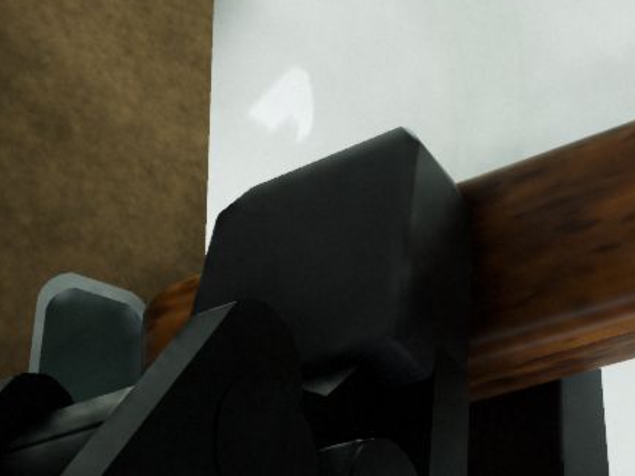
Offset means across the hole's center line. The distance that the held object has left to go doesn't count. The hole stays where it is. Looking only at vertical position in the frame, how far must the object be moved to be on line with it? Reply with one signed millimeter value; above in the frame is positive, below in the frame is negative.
+3 mm
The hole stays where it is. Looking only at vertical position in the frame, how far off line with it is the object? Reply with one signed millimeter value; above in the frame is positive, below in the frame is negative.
-3 mm
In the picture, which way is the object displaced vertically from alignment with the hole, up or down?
Down
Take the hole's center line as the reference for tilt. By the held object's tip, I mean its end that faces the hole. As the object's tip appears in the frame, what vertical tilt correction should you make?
Tip tilted down
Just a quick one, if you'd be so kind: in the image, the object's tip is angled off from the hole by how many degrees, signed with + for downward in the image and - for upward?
-6.7°
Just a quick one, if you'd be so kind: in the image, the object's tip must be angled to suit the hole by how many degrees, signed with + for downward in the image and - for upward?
+6.7°
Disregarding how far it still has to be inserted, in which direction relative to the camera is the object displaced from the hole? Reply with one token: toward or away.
away
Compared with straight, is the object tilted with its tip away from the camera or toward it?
It's tilted with its tip toward the camera.
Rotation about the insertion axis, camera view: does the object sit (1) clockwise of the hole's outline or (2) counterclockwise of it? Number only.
2
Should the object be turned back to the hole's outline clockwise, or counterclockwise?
clockwise
